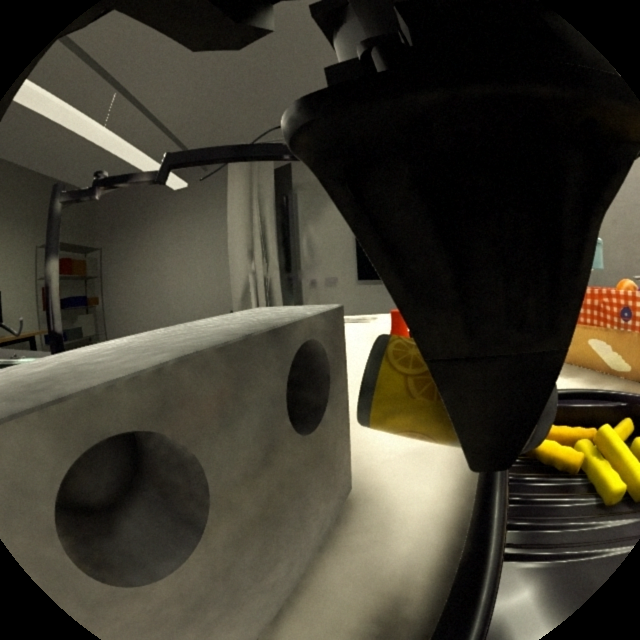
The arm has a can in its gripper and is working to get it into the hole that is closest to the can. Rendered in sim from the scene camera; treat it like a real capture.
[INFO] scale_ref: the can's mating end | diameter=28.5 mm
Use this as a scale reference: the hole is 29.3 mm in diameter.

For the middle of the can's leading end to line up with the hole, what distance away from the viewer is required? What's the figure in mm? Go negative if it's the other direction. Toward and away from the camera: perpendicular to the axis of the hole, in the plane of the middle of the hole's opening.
-5.1
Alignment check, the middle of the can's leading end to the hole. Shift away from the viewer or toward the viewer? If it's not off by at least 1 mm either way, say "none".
Toward
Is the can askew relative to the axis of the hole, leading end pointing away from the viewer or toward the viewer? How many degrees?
Toward, 3°
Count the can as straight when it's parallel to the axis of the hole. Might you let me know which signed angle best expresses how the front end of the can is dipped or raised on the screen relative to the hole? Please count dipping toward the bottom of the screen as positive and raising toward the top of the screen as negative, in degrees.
-10°
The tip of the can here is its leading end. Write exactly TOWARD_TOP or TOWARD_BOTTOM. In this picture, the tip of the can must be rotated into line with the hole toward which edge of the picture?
TOWARD_BOTTOM
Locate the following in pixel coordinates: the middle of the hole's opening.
(311, 387)
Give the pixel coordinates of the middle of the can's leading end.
(371, 379)
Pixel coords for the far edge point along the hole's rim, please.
(329, 388)
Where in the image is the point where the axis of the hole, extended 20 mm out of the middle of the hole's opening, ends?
(377, 393)
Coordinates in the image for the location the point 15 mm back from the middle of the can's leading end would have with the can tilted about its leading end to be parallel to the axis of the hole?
(421, 381)
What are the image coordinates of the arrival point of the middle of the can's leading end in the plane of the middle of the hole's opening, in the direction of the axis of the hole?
(319, 375)
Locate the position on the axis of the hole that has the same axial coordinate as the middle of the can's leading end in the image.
(366, 392)
